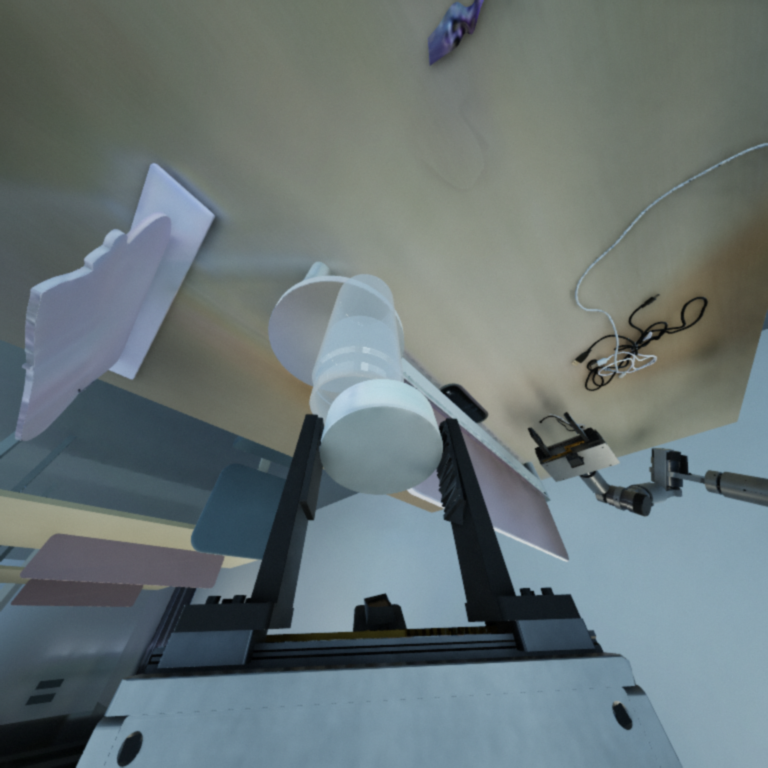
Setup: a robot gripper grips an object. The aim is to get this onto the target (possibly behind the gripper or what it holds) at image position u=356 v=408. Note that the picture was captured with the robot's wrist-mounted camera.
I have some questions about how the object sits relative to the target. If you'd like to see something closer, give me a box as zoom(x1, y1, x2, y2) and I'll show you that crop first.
zoom(210, 270, 480, 540)
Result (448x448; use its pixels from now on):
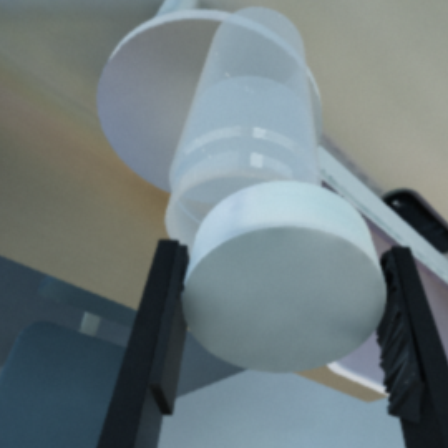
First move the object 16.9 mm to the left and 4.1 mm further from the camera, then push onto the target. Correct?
Not yet. Tilt the object's tail end 15 degrees further from the camera, pivoting on its leading end. Then make that move, and slide it straight on.
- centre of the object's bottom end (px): (283, 257)
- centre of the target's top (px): (242, 229)
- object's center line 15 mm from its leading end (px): (284, 285)
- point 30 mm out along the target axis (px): (238, 291)
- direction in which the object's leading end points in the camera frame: [-0.04, -0.50, 0.86]
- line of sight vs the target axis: 51 degrees
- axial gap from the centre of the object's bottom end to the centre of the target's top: 17.2 mm
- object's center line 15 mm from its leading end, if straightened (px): (284, 291)
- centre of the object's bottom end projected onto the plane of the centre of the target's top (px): (282, 224)
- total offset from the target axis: 17.4 mm
